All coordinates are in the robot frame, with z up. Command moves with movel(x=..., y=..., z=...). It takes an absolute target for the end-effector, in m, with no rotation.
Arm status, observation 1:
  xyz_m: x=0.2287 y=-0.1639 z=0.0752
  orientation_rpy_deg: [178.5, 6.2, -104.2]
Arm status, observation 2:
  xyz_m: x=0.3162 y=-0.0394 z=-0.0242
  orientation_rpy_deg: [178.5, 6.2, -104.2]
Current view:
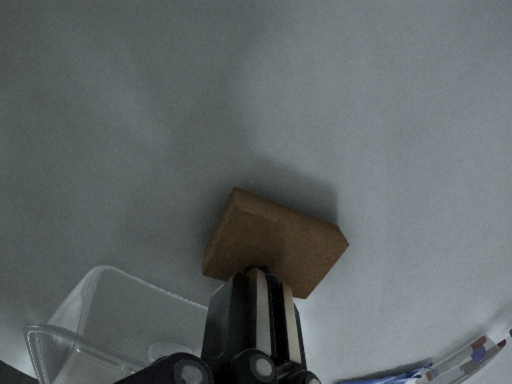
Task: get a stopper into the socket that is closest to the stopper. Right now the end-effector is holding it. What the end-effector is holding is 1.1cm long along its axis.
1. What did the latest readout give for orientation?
[178.5, 6.2, -104.2]
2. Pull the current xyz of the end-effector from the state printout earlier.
x=0.3162 y=-0.0394 z=-0.0242
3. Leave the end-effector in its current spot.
movel(x=0.3162, y=-0.0394, z=-0.0242)
